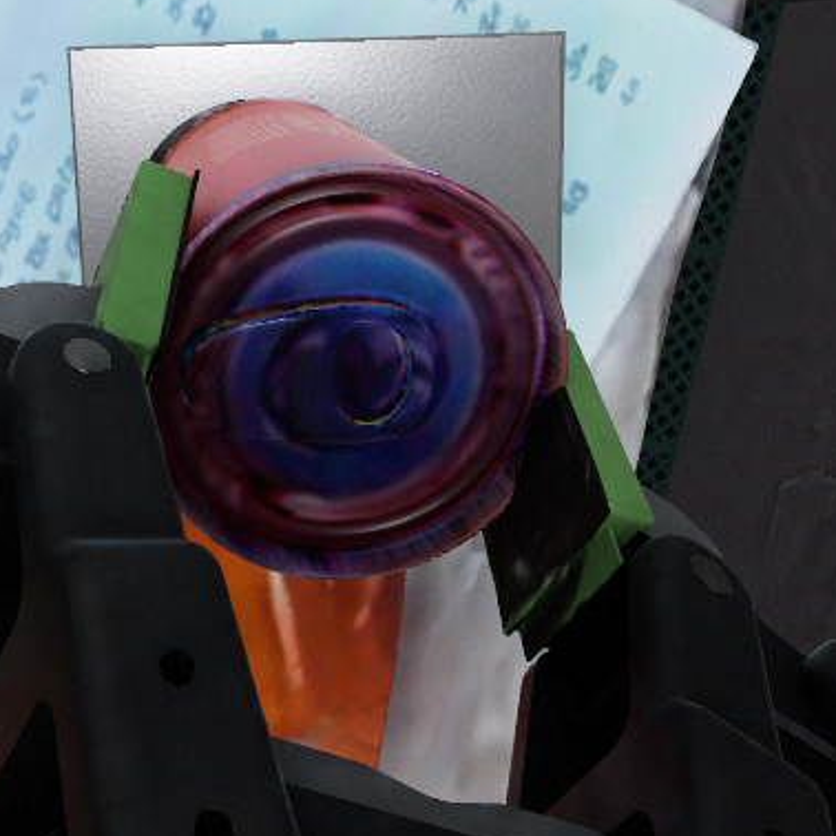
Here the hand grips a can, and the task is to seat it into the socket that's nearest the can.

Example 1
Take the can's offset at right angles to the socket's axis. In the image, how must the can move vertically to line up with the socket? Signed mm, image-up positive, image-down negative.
-1 mm

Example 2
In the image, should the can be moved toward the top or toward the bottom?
Bottom

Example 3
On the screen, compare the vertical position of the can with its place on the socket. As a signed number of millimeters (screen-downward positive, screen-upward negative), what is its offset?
-1 mm

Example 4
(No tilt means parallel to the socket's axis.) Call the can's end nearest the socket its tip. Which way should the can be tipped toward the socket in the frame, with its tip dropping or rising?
dropping

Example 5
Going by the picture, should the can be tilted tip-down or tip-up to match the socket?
tip-down

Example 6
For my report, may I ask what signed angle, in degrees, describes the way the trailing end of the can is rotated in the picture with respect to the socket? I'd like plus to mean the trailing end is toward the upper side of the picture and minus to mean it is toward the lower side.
-2°

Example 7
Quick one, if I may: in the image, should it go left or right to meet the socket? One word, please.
left
